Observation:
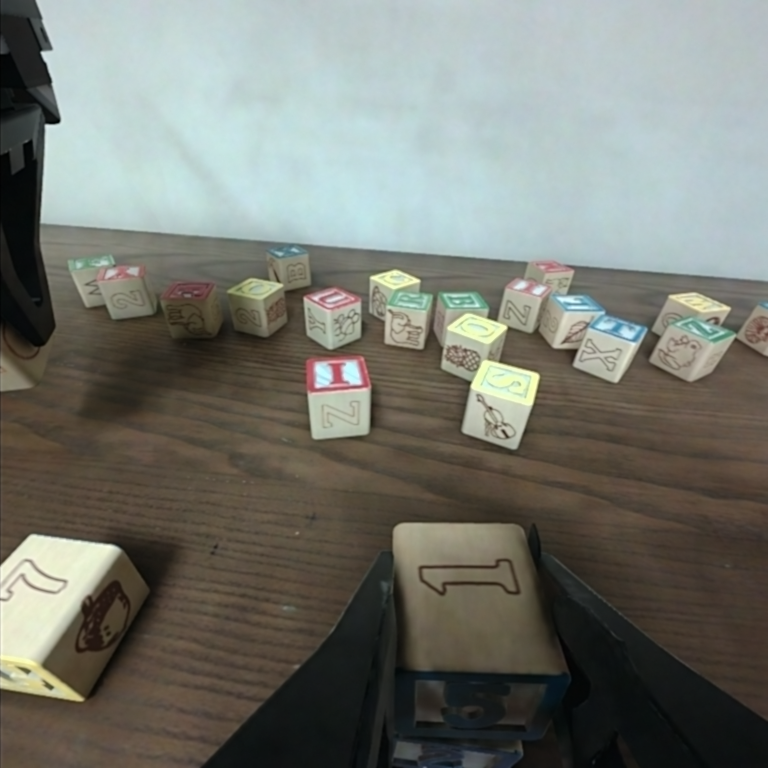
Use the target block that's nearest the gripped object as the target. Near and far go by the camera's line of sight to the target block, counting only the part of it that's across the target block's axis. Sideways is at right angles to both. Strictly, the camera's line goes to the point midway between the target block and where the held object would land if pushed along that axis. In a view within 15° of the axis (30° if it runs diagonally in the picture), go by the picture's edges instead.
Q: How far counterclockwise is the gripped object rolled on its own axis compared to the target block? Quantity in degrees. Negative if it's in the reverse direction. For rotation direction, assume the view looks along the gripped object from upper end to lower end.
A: +3.3
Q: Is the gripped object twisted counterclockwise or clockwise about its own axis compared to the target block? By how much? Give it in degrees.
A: 3.3 degrees counterclockwise
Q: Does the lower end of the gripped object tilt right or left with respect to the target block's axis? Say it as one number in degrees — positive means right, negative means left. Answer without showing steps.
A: +6.4
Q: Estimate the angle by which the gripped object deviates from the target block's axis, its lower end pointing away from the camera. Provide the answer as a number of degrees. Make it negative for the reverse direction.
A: -1.8
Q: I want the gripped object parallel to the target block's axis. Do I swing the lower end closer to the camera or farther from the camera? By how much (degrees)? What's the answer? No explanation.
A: 1.8 degrees farther
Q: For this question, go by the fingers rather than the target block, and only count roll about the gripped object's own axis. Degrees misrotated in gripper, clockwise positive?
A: -2.0°
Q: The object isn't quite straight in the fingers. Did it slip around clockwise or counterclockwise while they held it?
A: It slipped around counterclockwise, 2.0 degrees.
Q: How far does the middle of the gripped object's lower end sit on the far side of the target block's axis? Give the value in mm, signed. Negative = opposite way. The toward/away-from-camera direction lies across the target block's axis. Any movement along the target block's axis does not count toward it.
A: +0.4
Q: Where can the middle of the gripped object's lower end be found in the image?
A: [458, 656]
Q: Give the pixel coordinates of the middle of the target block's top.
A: [452, 662]
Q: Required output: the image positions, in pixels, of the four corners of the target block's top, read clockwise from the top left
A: [399, 591], [501, 604], [523, 755], [390, 737]
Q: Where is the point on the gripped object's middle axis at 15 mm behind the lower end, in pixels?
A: [462, 624]
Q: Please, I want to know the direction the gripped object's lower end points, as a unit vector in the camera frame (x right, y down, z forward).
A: [0.04, 0.85, 0.52]
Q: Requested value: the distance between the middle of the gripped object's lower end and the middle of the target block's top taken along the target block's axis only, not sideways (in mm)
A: 3.7
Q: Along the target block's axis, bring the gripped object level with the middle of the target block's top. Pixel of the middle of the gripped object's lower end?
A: [455, 662]
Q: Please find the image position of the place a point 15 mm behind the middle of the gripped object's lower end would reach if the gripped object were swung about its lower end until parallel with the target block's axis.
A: [468, 630]
